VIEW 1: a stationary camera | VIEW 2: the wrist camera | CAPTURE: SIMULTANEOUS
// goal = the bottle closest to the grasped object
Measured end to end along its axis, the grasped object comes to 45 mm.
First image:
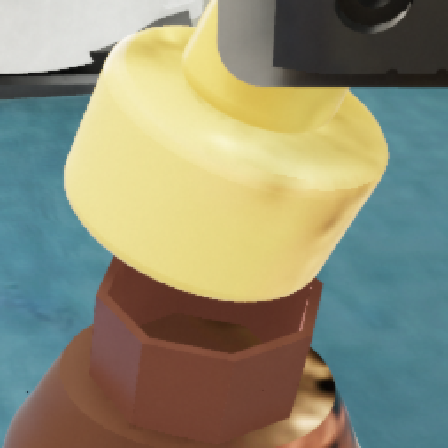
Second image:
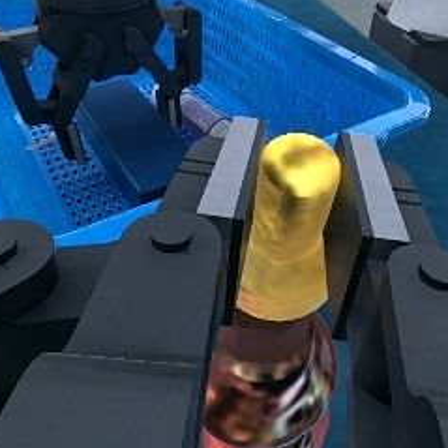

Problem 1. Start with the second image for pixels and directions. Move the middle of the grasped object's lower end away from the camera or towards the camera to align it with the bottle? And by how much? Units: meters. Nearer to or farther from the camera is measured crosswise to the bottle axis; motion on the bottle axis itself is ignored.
0.0048 m towards
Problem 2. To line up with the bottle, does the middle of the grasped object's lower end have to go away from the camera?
no
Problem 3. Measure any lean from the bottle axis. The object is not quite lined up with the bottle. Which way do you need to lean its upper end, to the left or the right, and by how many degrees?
To the left, 3.4°
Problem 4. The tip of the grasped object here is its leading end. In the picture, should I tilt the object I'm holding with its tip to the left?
No
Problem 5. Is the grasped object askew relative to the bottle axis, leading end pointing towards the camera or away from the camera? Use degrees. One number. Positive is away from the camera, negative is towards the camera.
16.3
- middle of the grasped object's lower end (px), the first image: [187, 218]
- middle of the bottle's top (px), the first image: [210, 289]
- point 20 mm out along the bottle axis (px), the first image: [233, 155]
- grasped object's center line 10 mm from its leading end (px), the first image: [221, 153]
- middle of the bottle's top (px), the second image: [262, 289]
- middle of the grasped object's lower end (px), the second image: [276, 258]
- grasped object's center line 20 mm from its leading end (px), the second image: [285, 224]
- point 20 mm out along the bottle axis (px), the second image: [265, 241]
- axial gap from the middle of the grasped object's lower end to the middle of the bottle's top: 0.0083 m
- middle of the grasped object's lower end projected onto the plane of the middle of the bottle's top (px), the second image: [274, 277]
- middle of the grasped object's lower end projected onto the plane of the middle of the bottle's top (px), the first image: [179, 269]
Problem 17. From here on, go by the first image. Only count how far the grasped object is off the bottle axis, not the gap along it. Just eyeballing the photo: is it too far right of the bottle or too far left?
It's too far left.
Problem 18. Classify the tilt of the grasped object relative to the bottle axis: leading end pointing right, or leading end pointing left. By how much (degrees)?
16.6° left
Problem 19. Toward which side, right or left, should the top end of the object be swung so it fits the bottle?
left
